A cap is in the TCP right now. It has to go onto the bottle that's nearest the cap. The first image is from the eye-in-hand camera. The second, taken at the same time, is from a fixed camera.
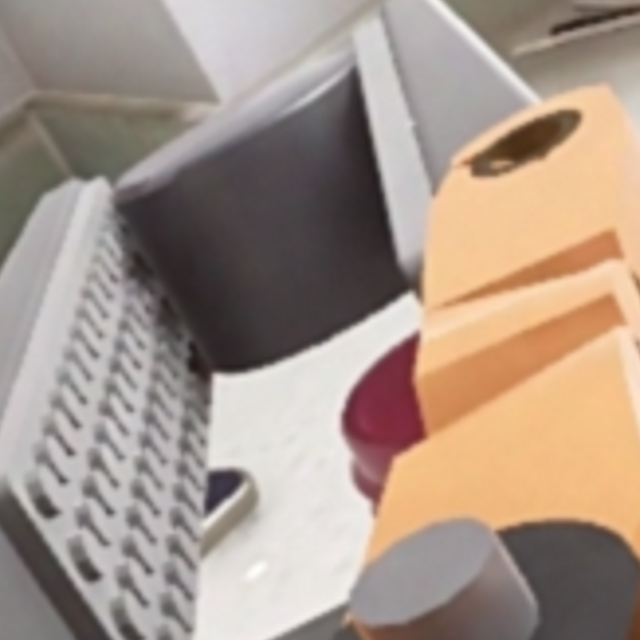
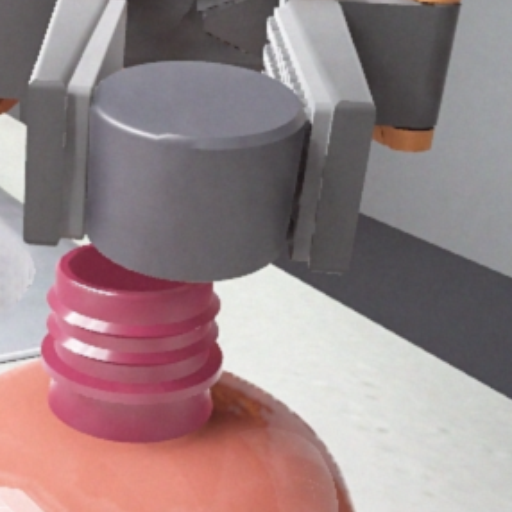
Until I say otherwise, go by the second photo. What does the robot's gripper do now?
Swing the cap's back end 10 deg to the far side, pivoting on its lower end. Shift the cap 6.3 mm left and 6.2 mm to the far side. Then push it straight on.
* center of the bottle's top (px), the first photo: x=450, y=370
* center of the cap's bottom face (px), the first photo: x=337, y=299
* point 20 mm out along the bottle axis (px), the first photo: x=345, y=177
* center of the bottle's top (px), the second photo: x=134, y=265
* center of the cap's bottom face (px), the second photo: x=183, y=228
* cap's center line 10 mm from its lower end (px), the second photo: x=189, y=159
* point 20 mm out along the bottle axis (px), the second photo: x=139, y=125
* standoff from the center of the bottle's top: 8.0 mm
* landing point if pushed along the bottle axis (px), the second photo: x=180, y=285
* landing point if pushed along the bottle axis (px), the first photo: x=378, y=370
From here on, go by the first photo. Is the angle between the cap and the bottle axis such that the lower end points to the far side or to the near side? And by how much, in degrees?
11 deg to the near side
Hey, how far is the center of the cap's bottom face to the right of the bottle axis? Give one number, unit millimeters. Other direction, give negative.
-5.6
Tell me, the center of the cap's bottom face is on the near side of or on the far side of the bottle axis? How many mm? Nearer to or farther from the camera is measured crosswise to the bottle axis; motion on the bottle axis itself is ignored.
6.8 mm to the far side
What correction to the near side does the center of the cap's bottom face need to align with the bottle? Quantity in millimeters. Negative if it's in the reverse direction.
6.8
